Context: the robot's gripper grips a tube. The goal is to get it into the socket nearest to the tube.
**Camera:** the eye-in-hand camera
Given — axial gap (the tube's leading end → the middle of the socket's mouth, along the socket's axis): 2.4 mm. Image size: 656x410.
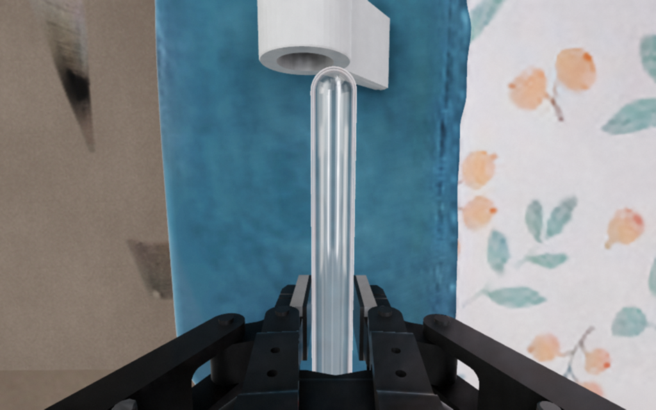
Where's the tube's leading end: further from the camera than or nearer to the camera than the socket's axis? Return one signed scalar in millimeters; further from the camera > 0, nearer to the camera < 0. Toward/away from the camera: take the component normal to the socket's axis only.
-2.1
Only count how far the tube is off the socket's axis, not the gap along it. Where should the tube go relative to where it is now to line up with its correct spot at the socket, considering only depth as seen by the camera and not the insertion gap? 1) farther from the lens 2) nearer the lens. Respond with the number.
1
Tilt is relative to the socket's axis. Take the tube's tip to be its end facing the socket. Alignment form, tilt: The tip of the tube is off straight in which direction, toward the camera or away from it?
The tip is off straight by 1.6° toward the camera.
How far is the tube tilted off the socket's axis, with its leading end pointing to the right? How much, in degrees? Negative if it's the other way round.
0.1
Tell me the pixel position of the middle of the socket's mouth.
[305, 62]
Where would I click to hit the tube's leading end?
[333, 67]
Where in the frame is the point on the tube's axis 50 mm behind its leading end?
[333, 185]
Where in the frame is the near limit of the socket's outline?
[303, 52]
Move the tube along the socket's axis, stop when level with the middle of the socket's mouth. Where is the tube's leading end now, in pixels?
[333, 61]
